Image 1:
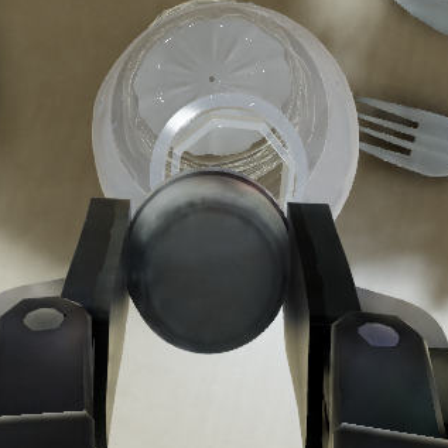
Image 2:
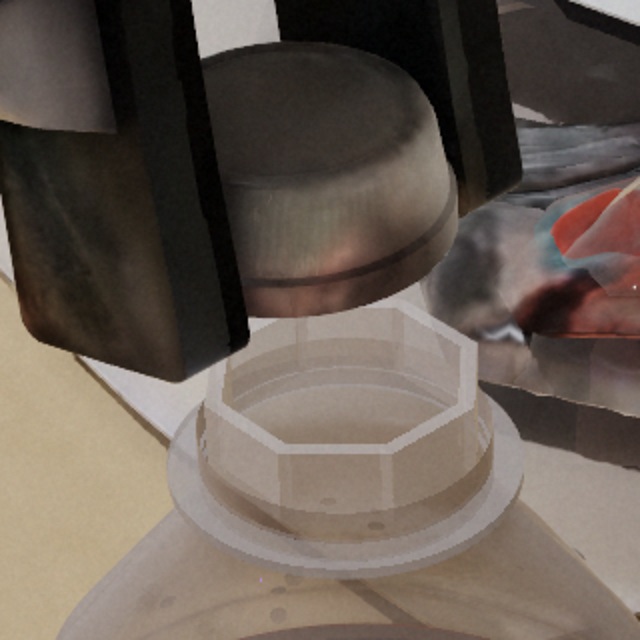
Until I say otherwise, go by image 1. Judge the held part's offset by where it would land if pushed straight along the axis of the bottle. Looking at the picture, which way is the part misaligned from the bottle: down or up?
Down
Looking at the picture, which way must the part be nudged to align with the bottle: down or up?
Up
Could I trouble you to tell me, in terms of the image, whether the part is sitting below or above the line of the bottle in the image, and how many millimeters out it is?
Below, 10 mm
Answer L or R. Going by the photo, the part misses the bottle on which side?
L
